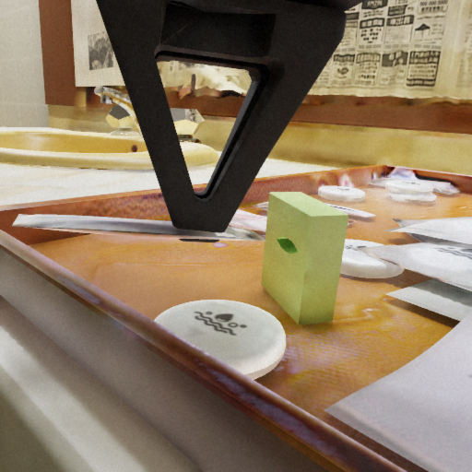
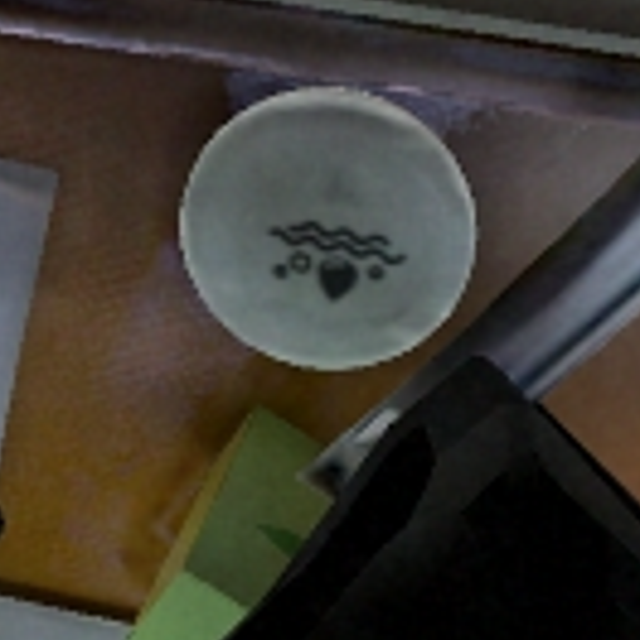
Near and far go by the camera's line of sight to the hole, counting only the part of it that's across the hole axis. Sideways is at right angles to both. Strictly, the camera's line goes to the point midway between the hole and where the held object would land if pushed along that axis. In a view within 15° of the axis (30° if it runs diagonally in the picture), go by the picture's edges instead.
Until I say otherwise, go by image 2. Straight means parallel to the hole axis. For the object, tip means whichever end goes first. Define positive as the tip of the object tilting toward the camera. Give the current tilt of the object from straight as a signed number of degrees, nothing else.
-3

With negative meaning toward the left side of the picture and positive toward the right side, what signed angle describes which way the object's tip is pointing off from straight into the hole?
-7°

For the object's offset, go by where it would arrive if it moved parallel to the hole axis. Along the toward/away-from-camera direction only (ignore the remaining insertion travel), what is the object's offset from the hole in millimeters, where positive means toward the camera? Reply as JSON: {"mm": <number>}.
{"mm": 5.2}

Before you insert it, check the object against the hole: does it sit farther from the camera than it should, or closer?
Closer

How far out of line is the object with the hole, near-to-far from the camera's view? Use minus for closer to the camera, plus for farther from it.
-5.2 mm
